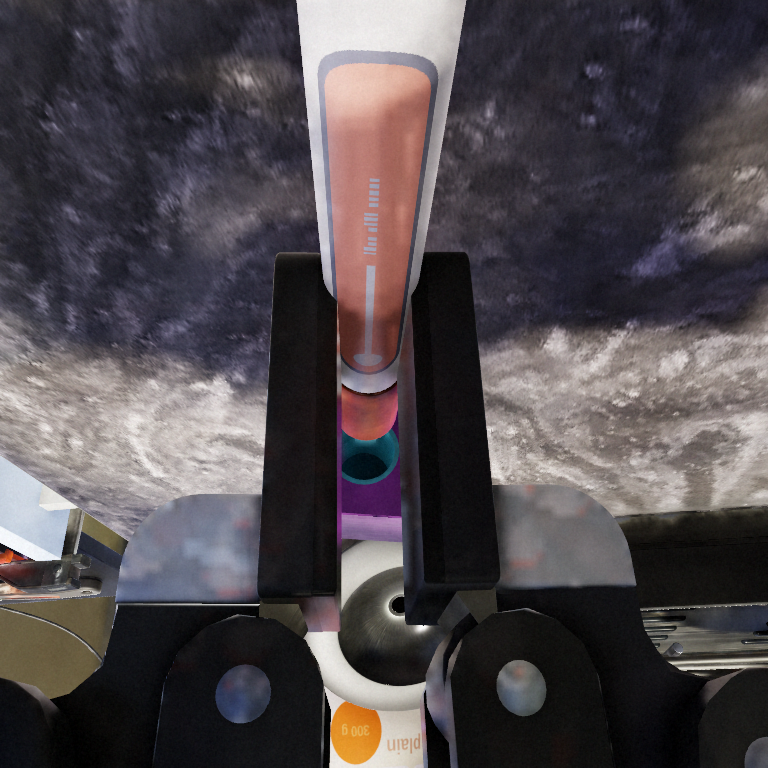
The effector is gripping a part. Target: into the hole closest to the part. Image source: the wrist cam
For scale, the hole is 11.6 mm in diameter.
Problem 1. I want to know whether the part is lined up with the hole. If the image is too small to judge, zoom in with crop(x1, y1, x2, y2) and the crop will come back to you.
crop(270, 290, 470, 490)
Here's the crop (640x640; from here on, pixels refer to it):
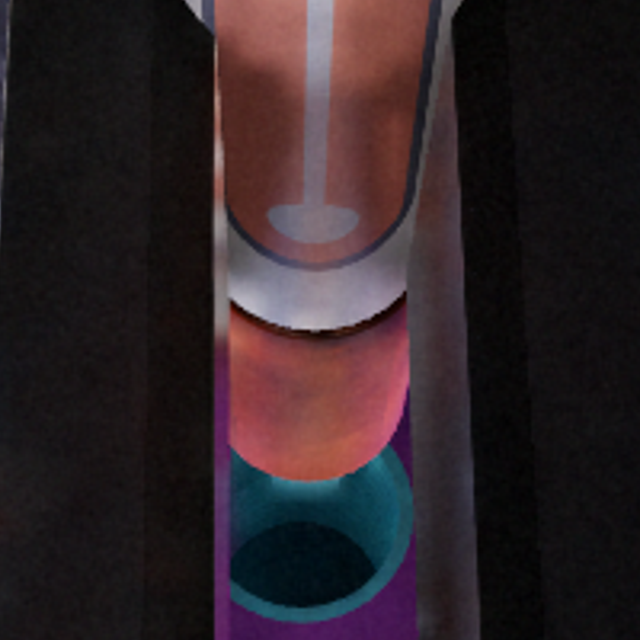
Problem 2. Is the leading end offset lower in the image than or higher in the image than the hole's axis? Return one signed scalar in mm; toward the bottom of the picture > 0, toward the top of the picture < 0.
-2
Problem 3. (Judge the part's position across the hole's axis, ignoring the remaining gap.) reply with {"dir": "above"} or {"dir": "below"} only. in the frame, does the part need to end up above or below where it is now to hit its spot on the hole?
{"dir": "below"}
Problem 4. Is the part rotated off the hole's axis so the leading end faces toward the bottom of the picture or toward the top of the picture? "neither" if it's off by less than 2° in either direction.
neither
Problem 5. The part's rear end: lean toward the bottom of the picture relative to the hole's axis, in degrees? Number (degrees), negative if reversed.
-1
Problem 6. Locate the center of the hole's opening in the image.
(301,511)
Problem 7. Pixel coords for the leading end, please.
(308,389)
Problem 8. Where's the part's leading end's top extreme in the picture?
(308,297)
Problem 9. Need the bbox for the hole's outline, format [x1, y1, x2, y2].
[203, 416, 399, 607]
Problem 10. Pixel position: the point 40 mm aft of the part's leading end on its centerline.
(320,50)
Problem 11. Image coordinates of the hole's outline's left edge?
(203,510)
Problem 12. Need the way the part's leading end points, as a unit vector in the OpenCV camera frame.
[-0.03, 0.34, 0.94]
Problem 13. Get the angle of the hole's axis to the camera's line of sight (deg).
14°
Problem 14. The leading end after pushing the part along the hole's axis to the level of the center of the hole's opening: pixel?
(306,478)
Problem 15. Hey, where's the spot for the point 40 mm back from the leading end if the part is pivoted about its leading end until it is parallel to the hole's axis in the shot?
(313,61)
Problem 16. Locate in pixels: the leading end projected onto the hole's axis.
(302,426)
